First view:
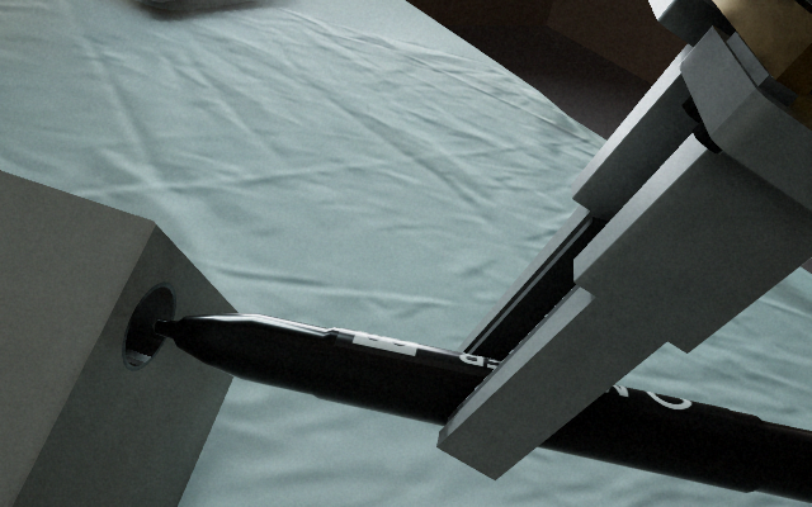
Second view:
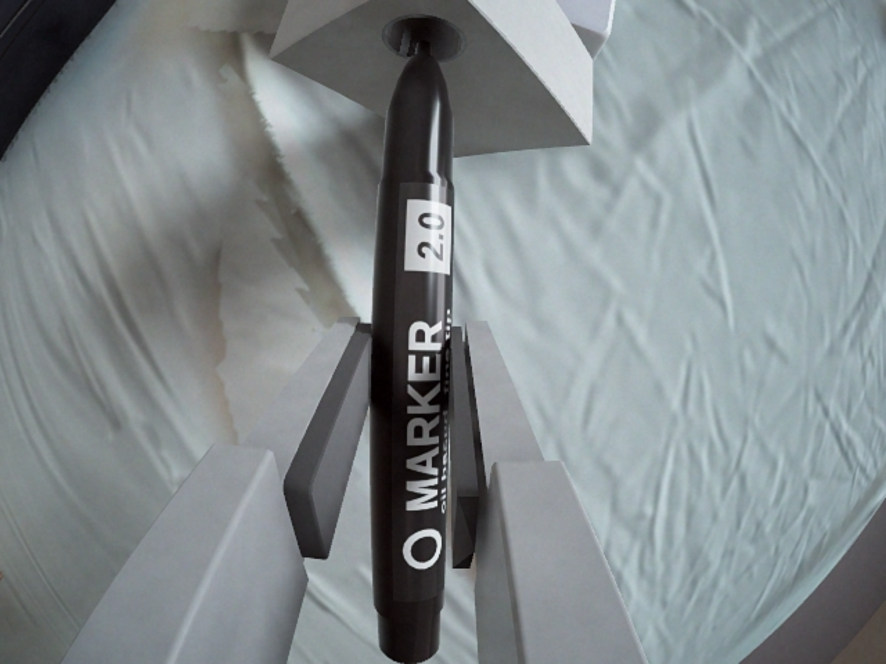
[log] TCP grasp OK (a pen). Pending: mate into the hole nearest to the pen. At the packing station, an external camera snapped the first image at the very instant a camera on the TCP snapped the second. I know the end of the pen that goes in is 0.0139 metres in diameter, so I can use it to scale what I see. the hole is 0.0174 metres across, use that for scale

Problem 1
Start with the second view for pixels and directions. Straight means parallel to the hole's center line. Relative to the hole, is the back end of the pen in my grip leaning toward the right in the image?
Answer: Yes
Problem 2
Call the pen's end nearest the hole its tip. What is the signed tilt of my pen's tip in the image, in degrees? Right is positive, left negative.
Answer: -5°
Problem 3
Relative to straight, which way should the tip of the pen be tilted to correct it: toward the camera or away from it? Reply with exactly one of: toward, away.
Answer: toward
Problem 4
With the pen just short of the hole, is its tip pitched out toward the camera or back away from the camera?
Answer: Back away from the camera
